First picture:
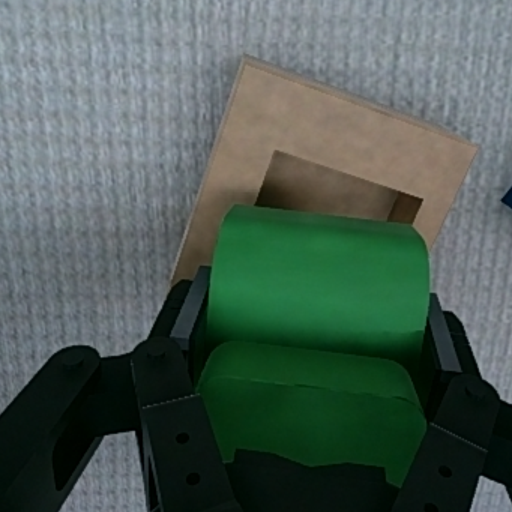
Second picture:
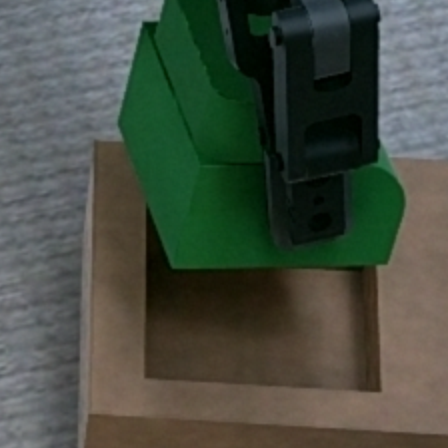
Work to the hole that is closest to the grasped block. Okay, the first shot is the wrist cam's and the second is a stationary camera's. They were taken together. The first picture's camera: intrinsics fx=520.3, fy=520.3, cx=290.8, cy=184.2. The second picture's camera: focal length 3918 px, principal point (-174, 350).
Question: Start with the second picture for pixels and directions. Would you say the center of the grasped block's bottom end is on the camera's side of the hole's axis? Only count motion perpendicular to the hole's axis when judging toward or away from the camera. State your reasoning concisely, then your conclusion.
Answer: The second picture: leading end at (250, 192), hole at (261, 293)
The first picture: leading end at (312, 299), hole at (322, 246)
Let g be the gap along the axis, d the offset away from the second picture's camera, and s the offset to the right in the second picture
s ≈ -7.8 mm
In the second picture it looks 27.5 mm out along the axis: 0.64 g + 0.77 d = 27.5
In the first picture it looks 16.6 mm out along the axis: 0.44 g - 0.66 d - 0.62 s = 16.6
Solving: g = 35.7 mm, d = 6.0 mm
=> no

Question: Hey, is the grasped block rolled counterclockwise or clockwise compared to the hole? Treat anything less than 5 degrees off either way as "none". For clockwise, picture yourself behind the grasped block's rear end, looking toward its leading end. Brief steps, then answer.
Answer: Across its leading end, its midline runs from (143, 194) to (355, 191)
Matched to the hole, that would run from (140, 177) to (360, 208)
So it's rolled about 13° counterclockwise
=> counterclockwise

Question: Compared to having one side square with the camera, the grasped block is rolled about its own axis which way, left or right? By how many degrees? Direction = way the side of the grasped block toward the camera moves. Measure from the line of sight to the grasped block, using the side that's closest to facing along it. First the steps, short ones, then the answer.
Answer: Across its leading end, its midline runs from (143, 194) to (355, 191)
Square to the camera, that would run from (142, 162) to (359, 222)
So it's rolled about 26° right
=> right, 26 degrees

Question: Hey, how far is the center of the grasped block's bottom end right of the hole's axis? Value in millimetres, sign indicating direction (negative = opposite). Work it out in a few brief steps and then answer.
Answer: Leading end at (250, 192), hole at (261, 293)
Gap along the axis ≈ 36.0 mm
Pushed straight in, it lands at (237, 273)
Its miss has a component of 27.4 px left
Scale that way ≈ 3.51 px/mm
Offset = 27.4 / 3.51 = 7.8 mm
=> -7.8

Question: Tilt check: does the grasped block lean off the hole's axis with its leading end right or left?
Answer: left

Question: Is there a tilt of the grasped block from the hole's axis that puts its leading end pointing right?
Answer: no

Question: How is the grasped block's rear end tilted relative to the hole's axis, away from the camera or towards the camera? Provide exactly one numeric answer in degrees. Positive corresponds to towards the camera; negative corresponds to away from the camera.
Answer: -11

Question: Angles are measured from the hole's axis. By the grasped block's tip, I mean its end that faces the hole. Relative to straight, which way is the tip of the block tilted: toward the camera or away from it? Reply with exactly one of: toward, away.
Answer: toward
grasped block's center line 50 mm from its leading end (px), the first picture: (312, 366)
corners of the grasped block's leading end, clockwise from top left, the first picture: (233, 203), (411, 224), (387, 390), (217, 369)
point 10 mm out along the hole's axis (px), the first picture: (325, 256)
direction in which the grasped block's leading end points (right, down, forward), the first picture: [0.04, -0.14, 0.99]
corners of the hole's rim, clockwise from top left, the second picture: (146, 198), (374, 212), (381, 392), (144, 378)
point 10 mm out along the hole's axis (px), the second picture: (265, 271)
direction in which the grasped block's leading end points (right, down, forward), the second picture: [-0.14, 0.73, 0.66]
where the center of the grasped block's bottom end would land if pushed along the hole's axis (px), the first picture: (301, 255)

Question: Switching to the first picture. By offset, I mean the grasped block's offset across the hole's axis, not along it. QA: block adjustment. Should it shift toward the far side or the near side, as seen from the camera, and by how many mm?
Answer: Near side, 1.5 mm

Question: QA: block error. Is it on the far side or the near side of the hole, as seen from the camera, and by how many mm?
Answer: Far side, 1.5 mm
